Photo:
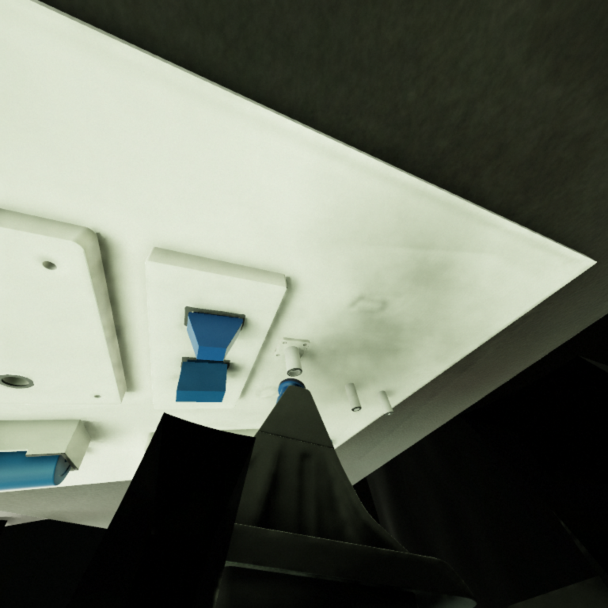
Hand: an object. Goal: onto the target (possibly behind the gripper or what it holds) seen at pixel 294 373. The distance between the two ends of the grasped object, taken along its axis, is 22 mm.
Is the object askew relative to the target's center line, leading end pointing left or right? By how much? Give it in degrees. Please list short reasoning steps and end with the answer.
Leading end at (292, 387)
10 mm back along its center line: (289, 403)
If it were straight, that would be at (294, 406)
The difference has a component of 4.4 px left
At about 2.03 px/mm, that's 4.4 / 2.03 = 2.2 mm
Its rear end leans asin(2.2 / 10) = 13° that way, so its leading end points right
So: right, 13°

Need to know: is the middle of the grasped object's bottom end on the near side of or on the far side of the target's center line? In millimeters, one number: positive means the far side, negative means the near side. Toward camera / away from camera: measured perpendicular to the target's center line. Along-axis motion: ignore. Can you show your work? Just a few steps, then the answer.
Leading end at (292, 387), target at (294, 373)
Gap along the axis ≈ 6.7 mm
Pushed straight on, it lands at (290, 376)
Its miss has a component of 2.4 px to the far side
Scale that way ≈ 0.9 px/mm
Offset = 2.4 / 0.9 = 2.7 mm
So: 2.7

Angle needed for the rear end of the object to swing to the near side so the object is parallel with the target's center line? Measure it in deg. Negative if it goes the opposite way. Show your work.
If it were straight, the object would be seen about 65° from end-on
It's seen about 47° from end-on
Its rear end leans 65 - 47 = 18° to the near side, so its leading end points to the far side
So: -18

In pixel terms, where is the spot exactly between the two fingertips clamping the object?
(292, 397)

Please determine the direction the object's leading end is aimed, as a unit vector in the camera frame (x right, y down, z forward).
[0.08, -0.46, 0.88]
